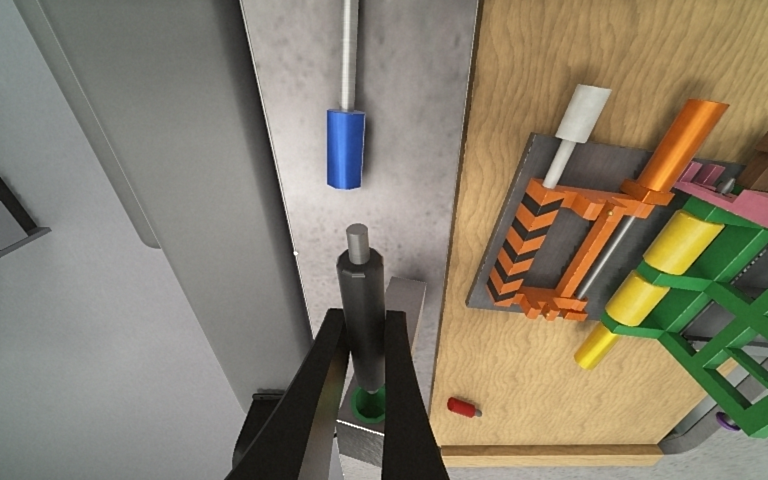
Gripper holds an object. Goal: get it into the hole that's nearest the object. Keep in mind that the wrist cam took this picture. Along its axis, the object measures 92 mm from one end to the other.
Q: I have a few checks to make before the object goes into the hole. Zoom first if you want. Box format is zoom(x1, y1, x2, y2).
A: zoom(280, 270, 480, 470)
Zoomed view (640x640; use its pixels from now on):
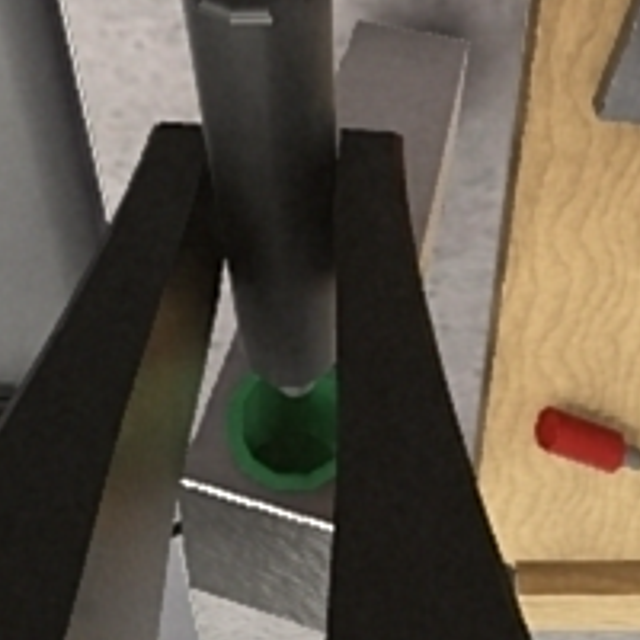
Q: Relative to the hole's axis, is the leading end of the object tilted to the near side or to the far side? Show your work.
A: If it were straight, the object would be seen about 31° from end-on
It's seen about 25° from end-on
Its back end leans 31 - 25 = 6° to the near side, so its leading end points to the far side
Answer: far side
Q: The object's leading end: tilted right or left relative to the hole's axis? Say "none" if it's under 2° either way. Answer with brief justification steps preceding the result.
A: Leading end at [296, 375]
50 mm back along its center line: [275, 168]
If it were straight, that would be at [299, 131]
The difference has a component of 23.0 px left
At about 8.65 px/mm, that's 23.0 / 8.65 = 2.7 mm
Its back end leans asin(2.7 / 50) = 3° that way, so its leading end points right
Answer: right
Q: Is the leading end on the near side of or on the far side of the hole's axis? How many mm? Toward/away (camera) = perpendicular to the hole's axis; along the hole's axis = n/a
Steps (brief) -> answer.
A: Leading end at [296, 375], hole at [294, 418]
Gap along the axis ≈ 14.8 mm
Pushed straight in, it lands at [295, 430]
Its miss has a component of 12.0 px to the near side
Scale that way ≈ 6.46 px/mm
Offset = 12.0 / 6.46 = 1.9 mm
Answer: near side, 1.9 mm
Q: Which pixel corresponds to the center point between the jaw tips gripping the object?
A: [278, 167]
